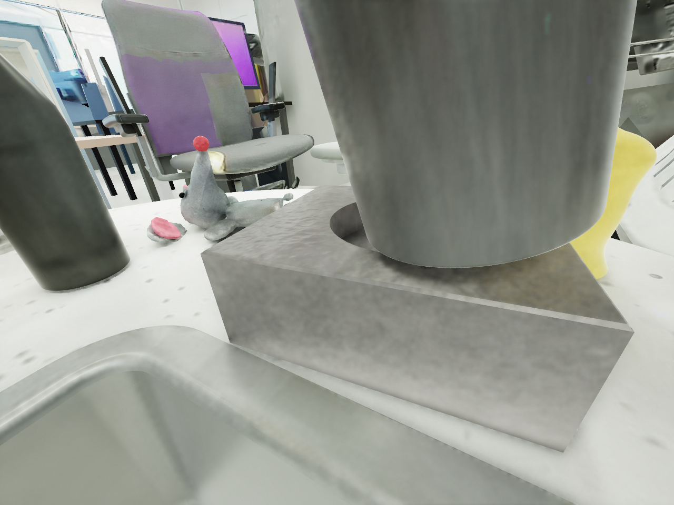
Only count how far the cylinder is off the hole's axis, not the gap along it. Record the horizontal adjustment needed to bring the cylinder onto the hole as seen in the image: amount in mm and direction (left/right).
12 mm left

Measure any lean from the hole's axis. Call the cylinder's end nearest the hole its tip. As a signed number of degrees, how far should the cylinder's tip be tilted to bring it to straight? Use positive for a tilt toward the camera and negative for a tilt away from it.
+6°

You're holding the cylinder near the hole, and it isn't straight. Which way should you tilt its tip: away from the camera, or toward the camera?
toward

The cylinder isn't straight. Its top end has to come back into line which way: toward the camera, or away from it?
away

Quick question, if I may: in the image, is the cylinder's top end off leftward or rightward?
It is off 13° leftward.

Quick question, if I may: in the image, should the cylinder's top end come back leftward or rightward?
It should come back 13° rightward.

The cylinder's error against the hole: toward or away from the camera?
Toward

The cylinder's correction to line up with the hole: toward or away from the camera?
Away

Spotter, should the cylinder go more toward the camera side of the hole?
No
